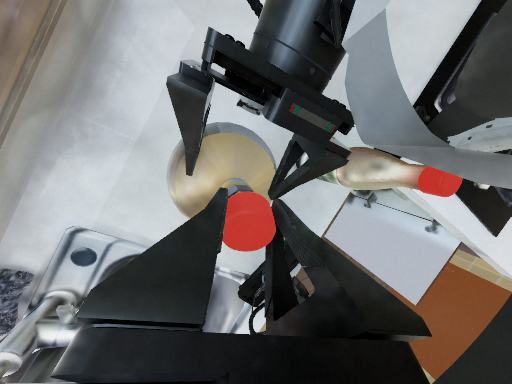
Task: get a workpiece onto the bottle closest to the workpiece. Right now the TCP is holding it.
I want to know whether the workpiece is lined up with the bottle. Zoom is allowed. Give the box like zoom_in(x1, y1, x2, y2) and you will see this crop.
zoom_in(190, 160, 290, 260)
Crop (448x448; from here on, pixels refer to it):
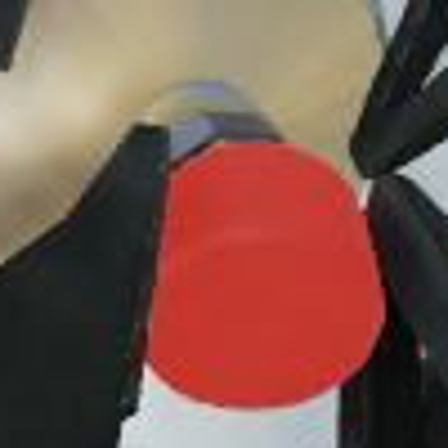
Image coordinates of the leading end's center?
[253, 230]
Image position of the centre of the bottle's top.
[238, 212]
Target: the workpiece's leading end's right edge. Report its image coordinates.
[360, 231]
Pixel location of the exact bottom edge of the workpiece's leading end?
[253, 311]
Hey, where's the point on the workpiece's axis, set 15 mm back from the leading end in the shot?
[257, 301]
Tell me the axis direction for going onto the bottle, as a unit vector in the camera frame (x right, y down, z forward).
[-0.27, -0.24, 0.93]
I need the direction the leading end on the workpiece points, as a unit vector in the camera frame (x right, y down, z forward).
[-0.08, -0.52, 0.85]
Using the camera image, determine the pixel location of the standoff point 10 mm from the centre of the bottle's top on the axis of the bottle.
[252, 235]
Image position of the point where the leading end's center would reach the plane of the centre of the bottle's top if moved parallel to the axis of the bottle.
[242, 213]
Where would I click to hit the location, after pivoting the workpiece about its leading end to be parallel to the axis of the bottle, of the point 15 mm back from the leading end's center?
[279, 271]
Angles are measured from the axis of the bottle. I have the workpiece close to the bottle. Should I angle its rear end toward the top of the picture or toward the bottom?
Top
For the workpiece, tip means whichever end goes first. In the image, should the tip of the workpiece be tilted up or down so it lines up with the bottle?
down
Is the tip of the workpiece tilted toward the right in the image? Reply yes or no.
yes
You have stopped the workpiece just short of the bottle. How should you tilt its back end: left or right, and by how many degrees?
Right, 11°
